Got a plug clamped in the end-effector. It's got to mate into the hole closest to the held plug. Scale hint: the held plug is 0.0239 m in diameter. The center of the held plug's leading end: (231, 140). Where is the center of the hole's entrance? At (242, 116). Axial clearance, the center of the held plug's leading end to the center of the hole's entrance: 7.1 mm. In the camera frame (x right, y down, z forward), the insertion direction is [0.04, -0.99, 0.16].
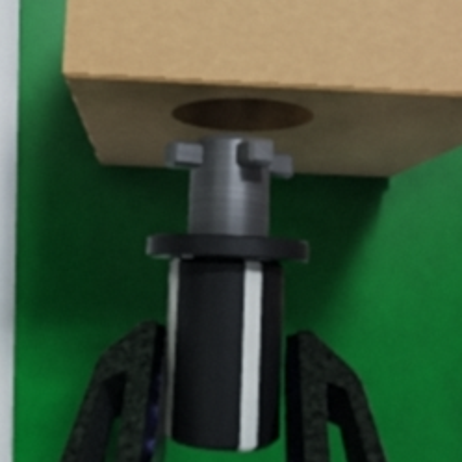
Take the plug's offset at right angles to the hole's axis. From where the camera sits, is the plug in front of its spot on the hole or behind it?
in front
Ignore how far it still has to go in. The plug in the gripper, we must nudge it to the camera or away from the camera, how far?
Away from the camera, 13 mm.
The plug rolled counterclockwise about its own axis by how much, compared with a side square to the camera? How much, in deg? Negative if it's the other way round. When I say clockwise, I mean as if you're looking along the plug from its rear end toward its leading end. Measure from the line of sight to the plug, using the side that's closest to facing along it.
19
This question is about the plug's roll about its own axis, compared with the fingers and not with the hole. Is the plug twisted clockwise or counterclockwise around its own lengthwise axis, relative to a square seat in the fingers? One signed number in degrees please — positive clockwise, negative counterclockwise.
-16
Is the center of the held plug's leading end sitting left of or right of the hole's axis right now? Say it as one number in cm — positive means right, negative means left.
-0.2
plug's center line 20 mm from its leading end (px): (226, 271)
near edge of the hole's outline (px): (243, 97)
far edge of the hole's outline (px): (241, 131)
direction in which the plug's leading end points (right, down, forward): [0.04, -0.99, 0.15]
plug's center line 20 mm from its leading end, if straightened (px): (227, 271)
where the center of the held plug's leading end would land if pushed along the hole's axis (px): (232, 96)
